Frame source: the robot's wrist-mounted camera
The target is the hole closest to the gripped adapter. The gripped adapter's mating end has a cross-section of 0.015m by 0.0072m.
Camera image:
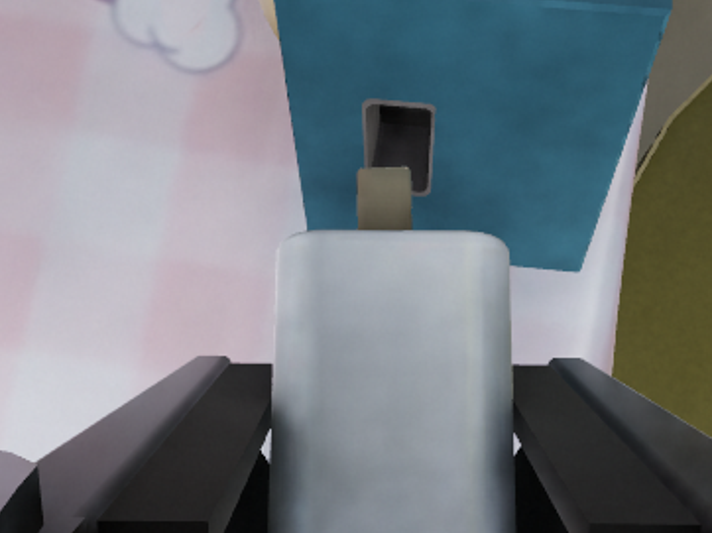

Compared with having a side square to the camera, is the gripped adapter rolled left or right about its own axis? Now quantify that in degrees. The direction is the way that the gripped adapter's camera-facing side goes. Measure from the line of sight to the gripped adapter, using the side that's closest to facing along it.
2 degrees left

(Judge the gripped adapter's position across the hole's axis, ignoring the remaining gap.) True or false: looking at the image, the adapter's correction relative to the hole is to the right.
True

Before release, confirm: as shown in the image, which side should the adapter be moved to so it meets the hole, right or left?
Right

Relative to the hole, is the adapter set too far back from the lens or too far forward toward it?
Too far forward toward the lens, 5.5 mm.

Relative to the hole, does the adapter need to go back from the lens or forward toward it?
Back from the lens, 5.5 mm.

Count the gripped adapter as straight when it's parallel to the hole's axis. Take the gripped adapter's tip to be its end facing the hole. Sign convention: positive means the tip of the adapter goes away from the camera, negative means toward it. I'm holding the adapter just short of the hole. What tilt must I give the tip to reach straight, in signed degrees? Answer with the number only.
12

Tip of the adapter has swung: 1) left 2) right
1

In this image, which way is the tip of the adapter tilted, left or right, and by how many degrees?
Left, 8 degrees
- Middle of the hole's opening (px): (398, 150)
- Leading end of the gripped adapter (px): (386, 192)
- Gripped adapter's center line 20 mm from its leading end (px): (384, 334)
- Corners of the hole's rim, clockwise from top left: (365, 103), (432, 109), (427, 192), (368, 187)
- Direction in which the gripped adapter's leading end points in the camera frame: [0.01, -0.98, 0.18]
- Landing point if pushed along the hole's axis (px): (397, 122)
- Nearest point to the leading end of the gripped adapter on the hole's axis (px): (387, 218)
